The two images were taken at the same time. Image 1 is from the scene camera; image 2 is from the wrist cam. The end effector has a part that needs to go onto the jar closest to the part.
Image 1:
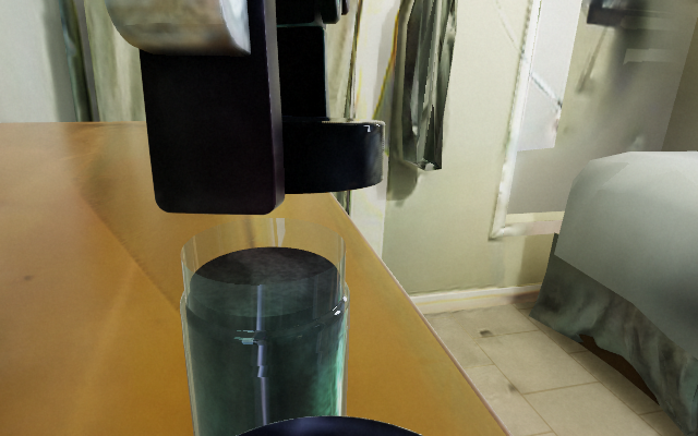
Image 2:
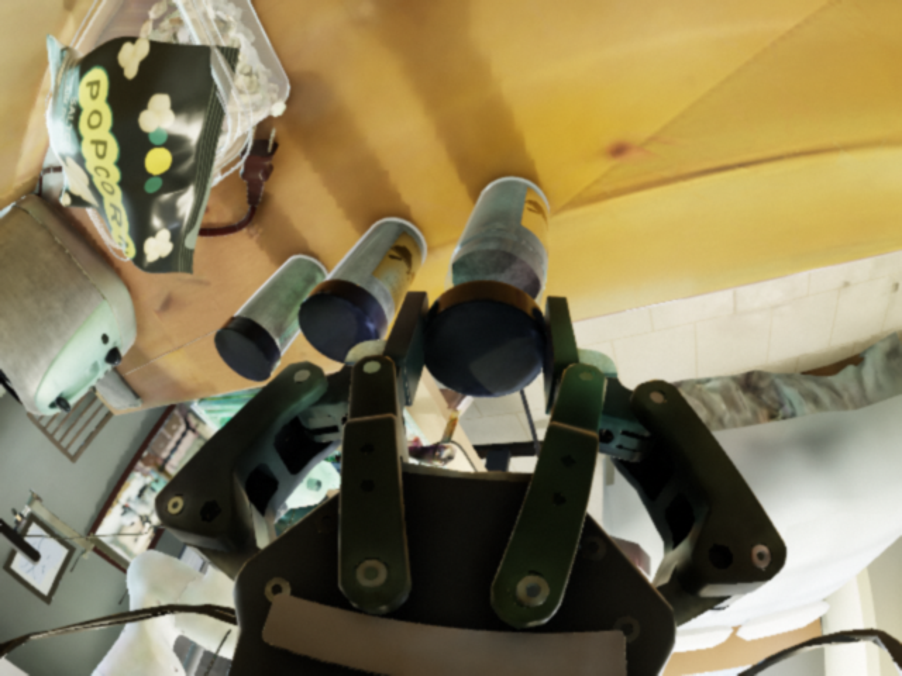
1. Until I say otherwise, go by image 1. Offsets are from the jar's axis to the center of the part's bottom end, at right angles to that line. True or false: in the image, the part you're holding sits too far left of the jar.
False
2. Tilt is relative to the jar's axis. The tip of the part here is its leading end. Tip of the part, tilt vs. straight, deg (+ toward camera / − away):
7°
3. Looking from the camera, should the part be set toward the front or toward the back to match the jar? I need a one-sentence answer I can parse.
It should be set toward the back.
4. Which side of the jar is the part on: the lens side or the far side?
the lens side
